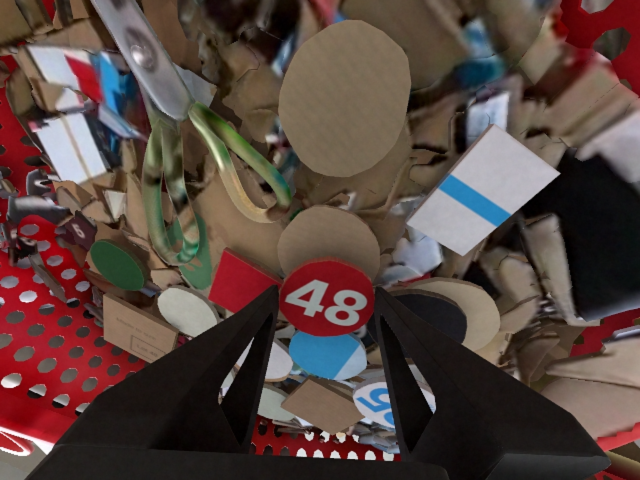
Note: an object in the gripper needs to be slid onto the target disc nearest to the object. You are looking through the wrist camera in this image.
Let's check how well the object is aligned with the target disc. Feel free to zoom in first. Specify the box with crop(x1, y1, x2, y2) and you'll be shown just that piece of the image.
crop(190, 210, 440, 460)
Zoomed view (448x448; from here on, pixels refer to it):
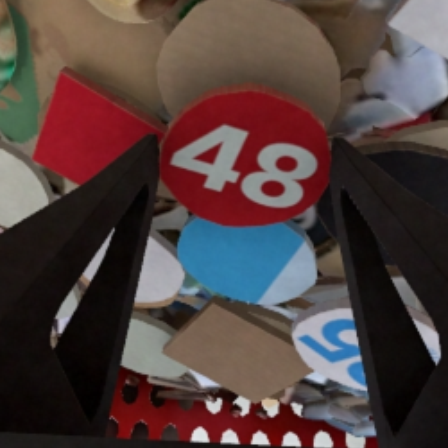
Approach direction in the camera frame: [0.19, -0.44, 0.88]

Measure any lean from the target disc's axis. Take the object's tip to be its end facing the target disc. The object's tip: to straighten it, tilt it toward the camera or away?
Toward, by 2°.

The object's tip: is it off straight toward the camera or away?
Away, by 2°.
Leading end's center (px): (243, 158)

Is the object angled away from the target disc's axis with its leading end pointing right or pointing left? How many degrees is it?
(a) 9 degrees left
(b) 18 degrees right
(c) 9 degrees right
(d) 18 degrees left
a

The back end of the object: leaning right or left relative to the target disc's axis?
Right

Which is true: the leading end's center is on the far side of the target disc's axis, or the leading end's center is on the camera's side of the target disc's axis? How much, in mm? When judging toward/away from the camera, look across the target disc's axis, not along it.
Far side, 22 mm

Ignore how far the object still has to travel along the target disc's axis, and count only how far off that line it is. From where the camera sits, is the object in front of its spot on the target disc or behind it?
behind
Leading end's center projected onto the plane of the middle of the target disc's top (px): (247, 142)
